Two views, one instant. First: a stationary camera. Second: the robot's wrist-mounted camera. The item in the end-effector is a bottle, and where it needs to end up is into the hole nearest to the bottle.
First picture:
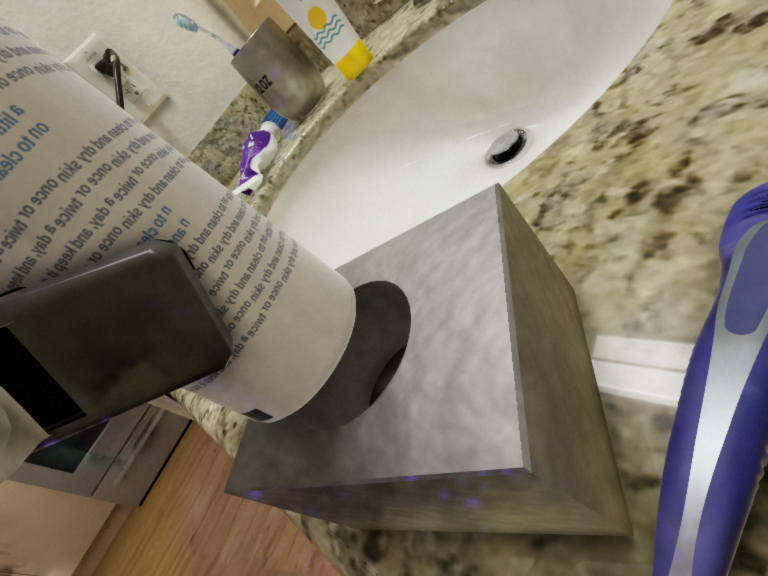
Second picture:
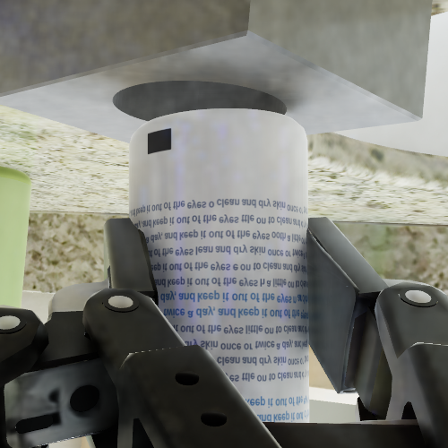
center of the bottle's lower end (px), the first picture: [308, 349]
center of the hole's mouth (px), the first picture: [346, 348]
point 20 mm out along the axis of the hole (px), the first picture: [279, 305]
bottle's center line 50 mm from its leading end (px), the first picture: [85, 215]
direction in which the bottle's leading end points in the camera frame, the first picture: [0.69, 0.55, 0.47]
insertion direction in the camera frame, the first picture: [0.65, 0.53, 0.55]
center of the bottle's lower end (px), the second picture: [216, 127]
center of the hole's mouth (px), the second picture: [198, 107]
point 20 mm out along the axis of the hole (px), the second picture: [190, 196]
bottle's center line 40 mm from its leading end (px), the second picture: [216, 313]
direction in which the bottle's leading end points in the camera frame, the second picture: [0.01, -1.00, 0.04]
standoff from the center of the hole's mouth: 5.7 mm
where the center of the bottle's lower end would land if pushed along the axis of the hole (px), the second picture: [218, 101]
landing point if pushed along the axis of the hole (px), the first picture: [325, 360]

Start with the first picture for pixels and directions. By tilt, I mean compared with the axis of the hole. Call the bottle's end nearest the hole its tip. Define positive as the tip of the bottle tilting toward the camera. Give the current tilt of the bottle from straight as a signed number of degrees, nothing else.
5

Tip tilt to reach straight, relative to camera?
5° away from the camera.

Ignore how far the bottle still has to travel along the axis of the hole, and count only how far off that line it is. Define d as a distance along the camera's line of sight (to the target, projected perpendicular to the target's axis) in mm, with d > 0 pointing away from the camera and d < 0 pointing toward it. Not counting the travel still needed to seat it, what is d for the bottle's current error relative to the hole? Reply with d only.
5.0

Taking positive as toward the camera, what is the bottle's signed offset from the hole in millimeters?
-5.0 mm

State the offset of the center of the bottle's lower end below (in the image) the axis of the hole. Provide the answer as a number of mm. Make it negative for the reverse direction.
4.9

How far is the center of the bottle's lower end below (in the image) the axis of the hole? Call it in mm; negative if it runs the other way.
4.9

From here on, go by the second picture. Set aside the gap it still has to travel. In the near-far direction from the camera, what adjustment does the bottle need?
Move it farther from the camera.

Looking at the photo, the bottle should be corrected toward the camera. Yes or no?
No
